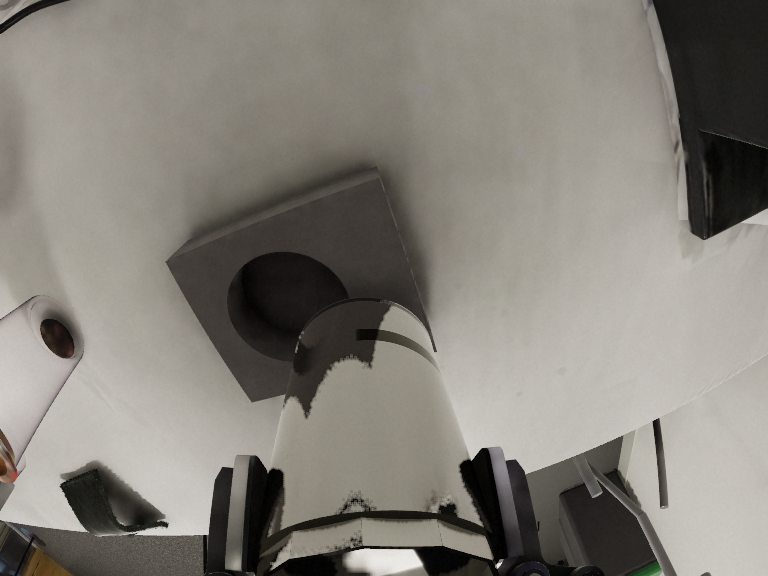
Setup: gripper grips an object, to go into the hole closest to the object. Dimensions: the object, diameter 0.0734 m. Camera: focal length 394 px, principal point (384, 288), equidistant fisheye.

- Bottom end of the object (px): (364, 360)
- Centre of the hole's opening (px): (287, 311)
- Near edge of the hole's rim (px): (293, 252)
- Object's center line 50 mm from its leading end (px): (367, 422)
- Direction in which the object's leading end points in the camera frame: [-0.07, -0.37, 0.93]
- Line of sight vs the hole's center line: 32°
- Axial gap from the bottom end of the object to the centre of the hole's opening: 28.9 mm
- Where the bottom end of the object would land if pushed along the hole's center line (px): (363, 330)
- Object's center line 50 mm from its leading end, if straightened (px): (365, 429)
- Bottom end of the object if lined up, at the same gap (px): (278, 339)
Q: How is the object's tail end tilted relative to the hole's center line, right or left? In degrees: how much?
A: 0°
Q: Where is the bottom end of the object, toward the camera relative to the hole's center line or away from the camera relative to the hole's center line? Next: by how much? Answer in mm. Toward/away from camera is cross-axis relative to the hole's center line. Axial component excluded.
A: Away, 5.5 mm
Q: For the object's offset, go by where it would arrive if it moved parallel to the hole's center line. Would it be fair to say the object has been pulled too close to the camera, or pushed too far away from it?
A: pushed
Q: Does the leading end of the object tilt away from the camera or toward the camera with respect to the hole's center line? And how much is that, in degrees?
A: Away, 5°
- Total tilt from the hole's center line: 5°
